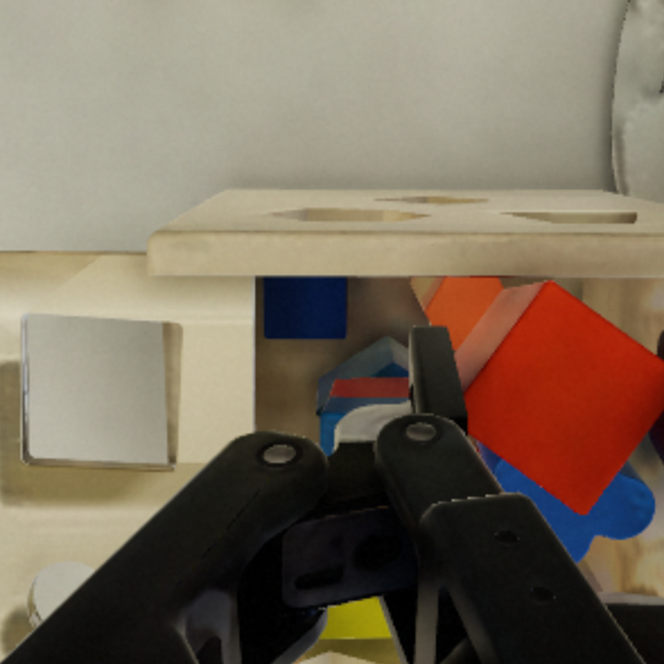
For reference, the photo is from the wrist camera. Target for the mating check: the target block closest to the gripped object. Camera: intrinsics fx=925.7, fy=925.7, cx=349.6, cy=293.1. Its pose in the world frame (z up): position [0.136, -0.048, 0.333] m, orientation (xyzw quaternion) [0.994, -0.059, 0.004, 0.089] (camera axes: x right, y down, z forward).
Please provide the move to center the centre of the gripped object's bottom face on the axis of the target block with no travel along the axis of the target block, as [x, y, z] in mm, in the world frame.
[-0.8, 1.3, 0.0]
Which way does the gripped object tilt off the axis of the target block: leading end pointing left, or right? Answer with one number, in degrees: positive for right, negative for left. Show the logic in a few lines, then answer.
Leading end at x=517, y=373
50 mm back along its center line: x=561, y=392
If it were straight, that would be at x=572, y=448
The difference has a component of 12.2 px left
At about 5.66 px/mm, that's 12.2 / 5.66 = 2.2 mm
Its tail end leans asin(2.2 / 50) = 3° that way, so its leading end points right
Final answer: 3
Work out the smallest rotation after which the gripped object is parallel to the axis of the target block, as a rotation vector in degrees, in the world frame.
[12, 1, 0]
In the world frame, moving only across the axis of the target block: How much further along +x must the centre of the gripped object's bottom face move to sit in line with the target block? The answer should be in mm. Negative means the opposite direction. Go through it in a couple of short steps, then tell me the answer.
Move right ≈ -0.9 mm, along [0.99, -0.12, 0.00]
Move toward the bottom of the picture ≈ -1.2 mm, along [-0.12, -0.99, 0.00]
x: -0.9 × 0.99 + -1.2 × -0.12 = -0.7 mm
Final answer: -0.7
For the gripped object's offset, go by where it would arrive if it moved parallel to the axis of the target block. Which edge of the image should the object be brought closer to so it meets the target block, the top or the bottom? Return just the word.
top
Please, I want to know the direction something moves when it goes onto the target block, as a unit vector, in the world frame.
[0.00, 0.00, -1.00]
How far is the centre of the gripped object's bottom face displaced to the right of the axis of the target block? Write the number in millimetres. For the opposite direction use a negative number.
0.9
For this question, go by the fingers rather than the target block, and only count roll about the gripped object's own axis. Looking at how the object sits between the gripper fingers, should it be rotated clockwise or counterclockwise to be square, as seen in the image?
Counterclockwise
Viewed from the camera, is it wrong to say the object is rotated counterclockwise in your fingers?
Yes
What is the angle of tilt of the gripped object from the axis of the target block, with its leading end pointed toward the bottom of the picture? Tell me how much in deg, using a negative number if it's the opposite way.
11
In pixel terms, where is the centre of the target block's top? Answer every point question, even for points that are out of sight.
x=471, y=312
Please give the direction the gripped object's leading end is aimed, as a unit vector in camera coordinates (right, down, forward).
[0.03, 0.02, 1.00]
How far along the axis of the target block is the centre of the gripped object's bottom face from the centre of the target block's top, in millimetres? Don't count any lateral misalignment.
Hard to tell when looking along the axis: probably 48 to 77 mm. A look from the side would help.
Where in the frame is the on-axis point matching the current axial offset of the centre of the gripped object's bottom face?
x=513, y=368
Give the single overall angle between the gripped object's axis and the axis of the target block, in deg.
12°
